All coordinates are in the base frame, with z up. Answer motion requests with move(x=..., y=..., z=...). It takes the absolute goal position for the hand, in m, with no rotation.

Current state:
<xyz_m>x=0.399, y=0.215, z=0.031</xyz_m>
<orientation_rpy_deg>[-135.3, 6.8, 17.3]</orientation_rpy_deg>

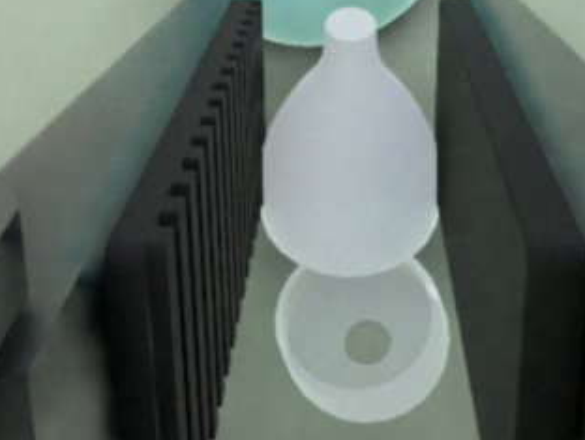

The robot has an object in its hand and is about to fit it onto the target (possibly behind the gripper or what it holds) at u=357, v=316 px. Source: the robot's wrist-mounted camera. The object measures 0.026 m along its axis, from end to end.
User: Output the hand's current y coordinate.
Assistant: 0.215 m
